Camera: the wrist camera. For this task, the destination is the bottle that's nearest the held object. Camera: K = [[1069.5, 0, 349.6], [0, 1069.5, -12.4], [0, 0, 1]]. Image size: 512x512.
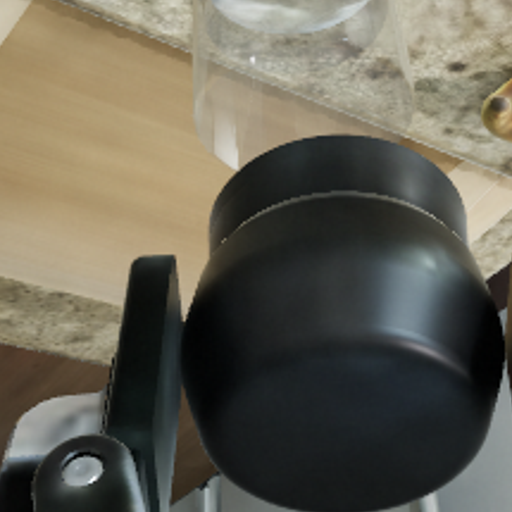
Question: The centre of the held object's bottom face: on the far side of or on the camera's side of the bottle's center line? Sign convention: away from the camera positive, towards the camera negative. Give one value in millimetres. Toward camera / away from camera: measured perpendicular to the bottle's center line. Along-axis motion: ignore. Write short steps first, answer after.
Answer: Leading end at [338, 233], bottle at [305, 120]
Gap along the axis ≈ 23.4 mm
Pushed straight on, it lands at [327, 132]
Its miss has a component of 14.0 px away from the camera
Scale that way ≈ 3.12 px/mm
Offset = 14.0 / 3.12 = 4.5 mm
=> +4.5
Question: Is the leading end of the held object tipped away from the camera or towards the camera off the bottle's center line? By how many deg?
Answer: 13° away
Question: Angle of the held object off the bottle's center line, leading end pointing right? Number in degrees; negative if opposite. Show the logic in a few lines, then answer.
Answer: Leading end at [338, 233]
30 mm back along its center line: [343, 368]
If it were straight, that would be at [354, 390]
The difference has a component of 9.5 px left
At about 6.16 px/mm, that's 9.5 / 6.16 = 1.5 mm
Its tail end leans asin(1.5 / 30) = 3° that way, so its leading end points right
=> +3
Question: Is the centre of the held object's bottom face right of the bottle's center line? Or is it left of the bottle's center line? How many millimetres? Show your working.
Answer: Leading end at [338, 233], bottle at [305, 120]
Gap along the axis ≈ 23.4 mm
Pushed straight on, it lands at [327, 132]
Its miss has a component of 21.0 px right
Scale that way ≈ 5.05 px/mm
Offset = 21.0 / 5.05 = 4.2 mm
=> 4.2 mm right
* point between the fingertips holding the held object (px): [342, 285]
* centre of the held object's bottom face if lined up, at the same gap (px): [314, 222]
